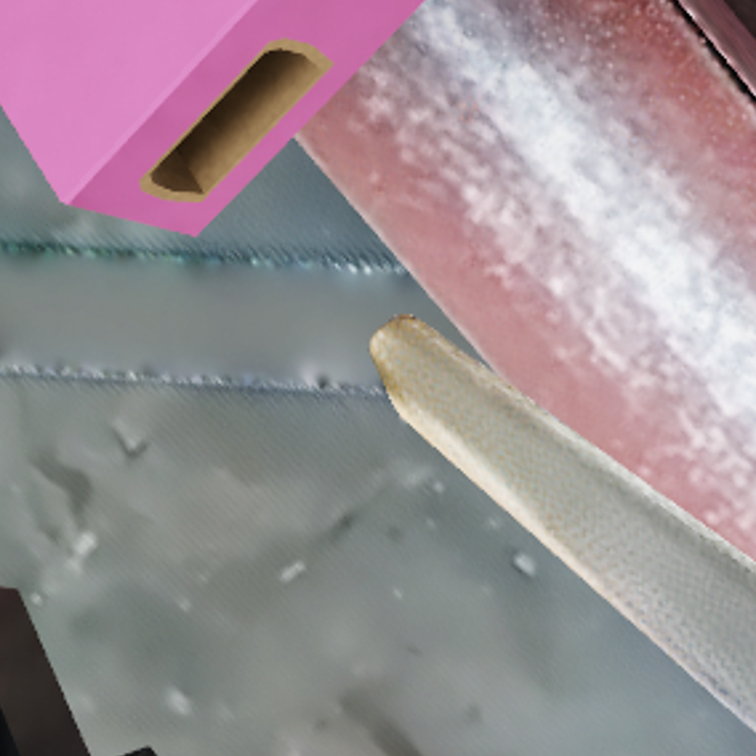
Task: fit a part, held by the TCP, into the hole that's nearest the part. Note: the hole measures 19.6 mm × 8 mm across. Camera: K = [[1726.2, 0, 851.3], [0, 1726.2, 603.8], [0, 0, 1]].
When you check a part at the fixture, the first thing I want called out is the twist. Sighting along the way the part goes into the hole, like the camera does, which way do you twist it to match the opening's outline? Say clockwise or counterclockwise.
clockwise

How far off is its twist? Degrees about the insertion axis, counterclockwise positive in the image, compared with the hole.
+22.5

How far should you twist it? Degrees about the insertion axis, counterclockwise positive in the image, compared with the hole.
-22.5

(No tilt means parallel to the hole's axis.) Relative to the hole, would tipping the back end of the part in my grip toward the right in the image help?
No

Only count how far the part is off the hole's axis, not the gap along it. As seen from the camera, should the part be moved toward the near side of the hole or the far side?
near

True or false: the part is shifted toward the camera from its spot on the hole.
False

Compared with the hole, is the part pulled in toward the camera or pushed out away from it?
Pushed out
